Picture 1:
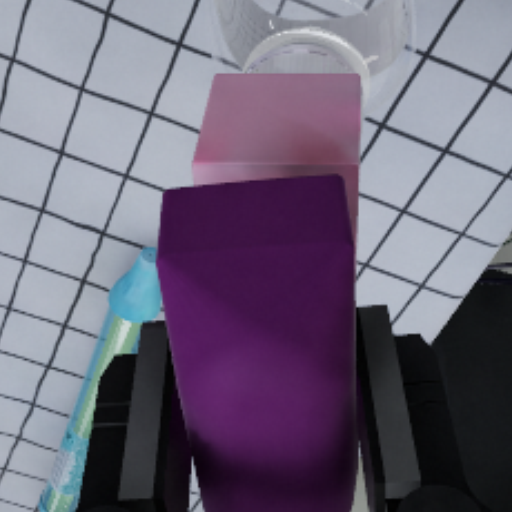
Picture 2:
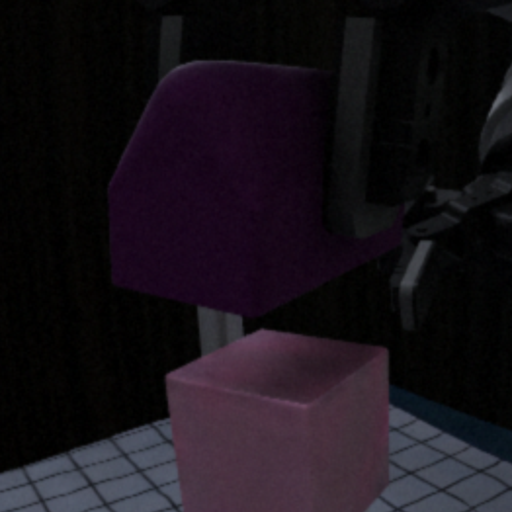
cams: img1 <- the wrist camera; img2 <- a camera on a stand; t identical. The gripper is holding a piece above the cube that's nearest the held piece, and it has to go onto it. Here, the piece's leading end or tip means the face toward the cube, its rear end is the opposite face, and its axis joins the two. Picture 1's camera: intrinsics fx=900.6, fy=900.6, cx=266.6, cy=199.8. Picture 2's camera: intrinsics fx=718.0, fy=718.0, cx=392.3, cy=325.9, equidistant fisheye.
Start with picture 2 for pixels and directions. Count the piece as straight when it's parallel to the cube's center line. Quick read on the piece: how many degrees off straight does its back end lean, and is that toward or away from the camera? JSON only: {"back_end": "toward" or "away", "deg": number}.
{"back_end": "toward", "deg": 4}

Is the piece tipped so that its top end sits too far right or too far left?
right

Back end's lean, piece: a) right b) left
a

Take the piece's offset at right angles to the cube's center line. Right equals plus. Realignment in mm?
0.6 mm

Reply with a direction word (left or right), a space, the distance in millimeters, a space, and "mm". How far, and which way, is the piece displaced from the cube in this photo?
left 0.6 mm

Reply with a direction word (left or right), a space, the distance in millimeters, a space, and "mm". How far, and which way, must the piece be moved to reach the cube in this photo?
right 0.6 mm
